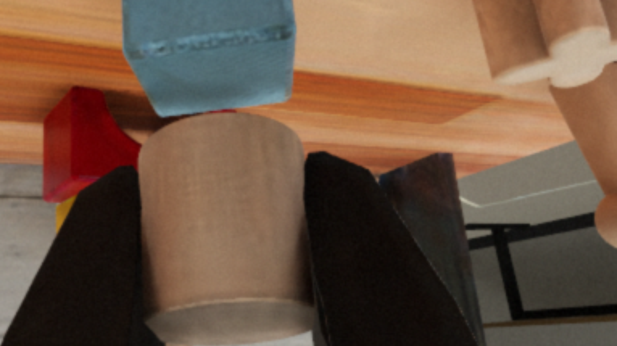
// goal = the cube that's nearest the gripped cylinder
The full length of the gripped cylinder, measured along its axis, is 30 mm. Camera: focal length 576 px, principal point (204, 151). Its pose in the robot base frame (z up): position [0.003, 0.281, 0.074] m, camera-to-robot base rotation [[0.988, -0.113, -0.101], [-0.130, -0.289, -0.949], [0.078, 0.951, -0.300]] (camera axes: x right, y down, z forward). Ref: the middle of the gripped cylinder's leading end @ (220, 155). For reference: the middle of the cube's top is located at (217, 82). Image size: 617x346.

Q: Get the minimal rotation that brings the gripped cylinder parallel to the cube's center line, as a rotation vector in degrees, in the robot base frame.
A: [12, 0, 0]

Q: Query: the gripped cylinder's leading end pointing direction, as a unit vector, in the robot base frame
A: [0.00, -0.21, -0.98]

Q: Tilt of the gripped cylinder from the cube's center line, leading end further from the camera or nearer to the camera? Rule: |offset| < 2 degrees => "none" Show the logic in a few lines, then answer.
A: If it were straight, the gripped cylinder would be seen about 73° from end-on
It's seen about 61° from end-on
Its back end leans 73 - 61 = 12° nearer to the camera, so its leading end points further from the camera
=> Further

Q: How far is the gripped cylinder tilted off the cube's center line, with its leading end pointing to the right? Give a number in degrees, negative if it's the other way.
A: 1

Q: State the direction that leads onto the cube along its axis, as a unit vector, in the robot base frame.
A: [0.00, 0.00, -1.00]

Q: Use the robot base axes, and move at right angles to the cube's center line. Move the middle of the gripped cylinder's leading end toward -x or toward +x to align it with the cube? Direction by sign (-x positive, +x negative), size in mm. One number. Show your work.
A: Move to the right ≈ 0.6 mm, along [1.00, -0.07, 0.00]
Move further from the camera ≈ 0.4 mm, along [-0.07, -1.00, 0.00]
x: 0.6 × 1.0 + 0.4 × -0.07 = 0.6 mm
=> -0.6

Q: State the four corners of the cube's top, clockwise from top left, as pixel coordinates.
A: (119, 56), (297, 32), (293, 103), (157, 120)

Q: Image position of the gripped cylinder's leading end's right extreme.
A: (302, 149)

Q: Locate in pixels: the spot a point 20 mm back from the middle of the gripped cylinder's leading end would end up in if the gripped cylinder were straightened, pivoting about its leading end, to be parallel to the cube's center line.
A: (230, 268)

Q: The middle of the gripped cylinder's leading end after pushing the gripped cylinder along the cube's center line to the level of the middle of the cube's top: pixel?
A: (213, 82)

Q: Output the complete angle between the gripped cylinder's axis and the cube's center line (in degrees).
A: 12
